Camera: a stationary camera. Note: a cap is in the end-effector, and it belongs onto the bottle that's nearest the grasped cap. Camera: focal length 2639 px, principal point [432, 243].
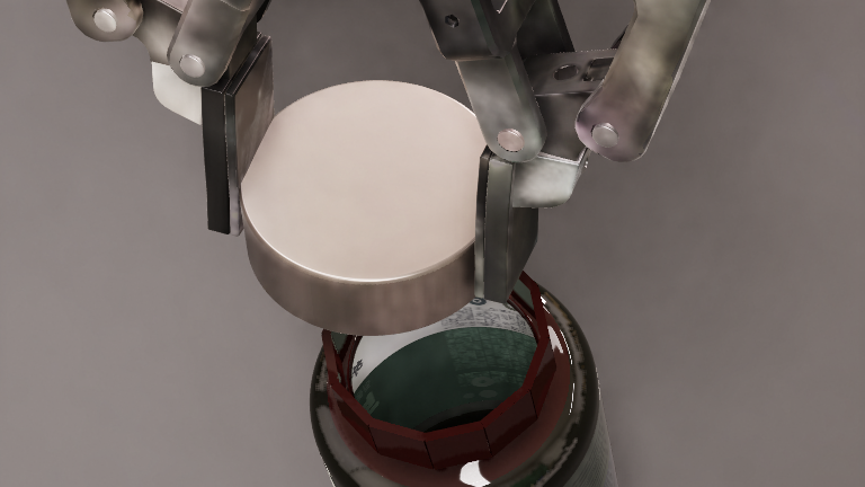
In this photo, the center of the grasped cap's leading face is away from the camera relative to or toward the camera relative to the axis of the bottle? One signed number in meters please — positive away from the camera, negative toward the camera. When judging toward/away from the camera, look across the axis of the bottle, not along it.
0.021

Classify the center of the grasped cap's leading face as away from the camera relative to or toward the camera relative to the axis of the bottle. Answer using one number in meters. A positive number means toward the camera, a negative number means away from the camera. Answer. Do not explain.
-0.021

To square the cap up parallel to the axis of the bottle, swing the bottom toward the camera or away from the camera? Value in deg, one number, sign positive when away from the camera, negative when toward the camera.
9

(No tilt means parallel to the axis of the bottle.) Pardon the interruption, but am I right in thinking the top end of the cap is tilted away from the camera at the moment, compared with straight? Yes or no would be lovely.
Yes

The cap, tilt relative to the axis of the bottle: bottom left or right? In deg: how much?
left, 9°

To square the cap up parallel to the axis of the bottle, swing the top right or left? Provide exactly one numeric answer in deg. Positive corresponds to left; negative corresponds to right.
9
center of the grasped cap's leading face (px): [376, 233]
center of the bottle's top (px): [435, 335]
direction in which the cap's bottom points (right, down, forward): [0.03, 0.63, 0.77]
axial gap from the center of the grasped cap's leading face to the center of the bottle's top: 0.012 m
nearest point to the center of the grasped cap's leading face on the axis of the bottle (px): [426, 309]
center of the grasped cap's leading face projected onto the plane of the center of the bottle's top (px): [385, 260]
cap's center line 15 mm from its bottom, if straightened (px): [364, 198]
